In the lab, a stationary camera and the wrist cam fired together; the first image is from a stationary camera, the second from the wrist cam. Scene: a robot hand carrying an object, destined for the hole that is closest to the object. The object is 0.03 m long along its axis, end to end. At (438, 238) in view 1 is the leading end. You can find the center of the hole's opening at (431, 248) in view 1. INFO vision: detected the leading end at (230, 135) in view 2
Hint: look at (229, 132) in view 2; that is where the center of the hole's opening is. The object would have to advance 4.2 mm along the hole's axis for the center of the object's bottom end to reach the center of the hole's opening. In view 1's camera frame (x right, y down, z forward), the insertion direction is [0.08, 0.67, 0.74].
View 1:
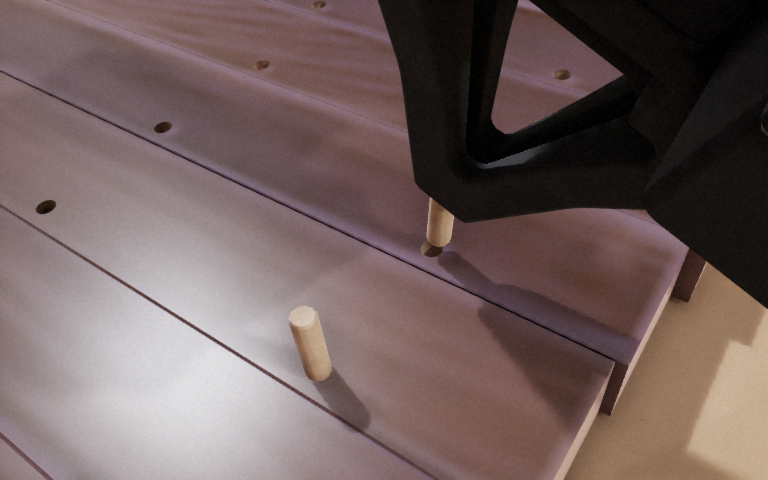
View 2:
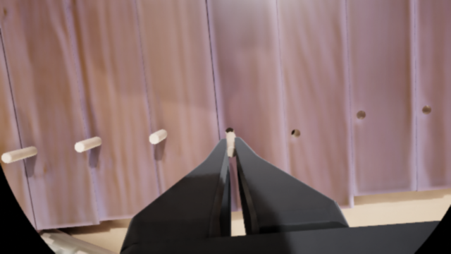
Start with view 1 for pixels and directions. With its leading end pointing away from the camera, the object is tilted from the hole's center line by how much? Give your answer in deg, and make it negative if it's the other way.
4

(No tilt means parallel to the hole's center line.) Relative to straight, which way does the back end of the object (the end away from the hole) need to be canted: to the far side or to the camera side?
Far side

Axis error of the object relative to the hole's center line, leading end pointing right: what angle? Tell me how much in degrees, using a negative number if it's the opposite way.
-5

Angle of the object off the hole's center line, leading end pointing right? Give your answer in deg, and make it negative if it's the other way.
-5

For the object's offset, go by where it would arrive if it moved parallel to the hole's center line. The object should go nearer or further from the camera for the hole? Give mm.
Further, 0.7 mm.

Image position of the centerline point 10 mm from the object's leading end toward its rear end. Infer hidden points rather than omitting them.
(441, 211)

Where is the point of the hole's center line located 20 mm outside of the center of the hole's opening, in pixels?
(429, 187)

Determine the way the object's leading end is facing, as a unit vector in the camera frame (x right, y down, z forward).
[0.00, 0.61, 0.80]

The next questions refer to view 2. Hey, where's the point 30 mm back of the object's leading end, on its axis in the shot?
(231, 152)

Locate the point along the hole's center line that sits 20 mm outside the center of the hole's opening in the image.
(230, 137)

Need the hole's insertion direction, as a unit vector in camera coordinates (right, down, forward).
[0.00, -0.11, 0.99]

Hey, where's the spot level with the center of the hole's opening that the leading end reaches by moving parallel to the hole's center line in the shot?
(230, 134)

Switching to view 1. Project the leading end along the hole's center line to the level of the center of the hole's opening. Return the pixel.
(438, 250)

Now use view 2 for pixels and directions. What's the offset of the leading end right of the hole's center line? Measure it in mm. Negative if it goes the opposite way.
0.4

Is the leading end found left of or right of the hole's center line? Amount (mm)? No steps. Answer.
Right, 0.4 mm
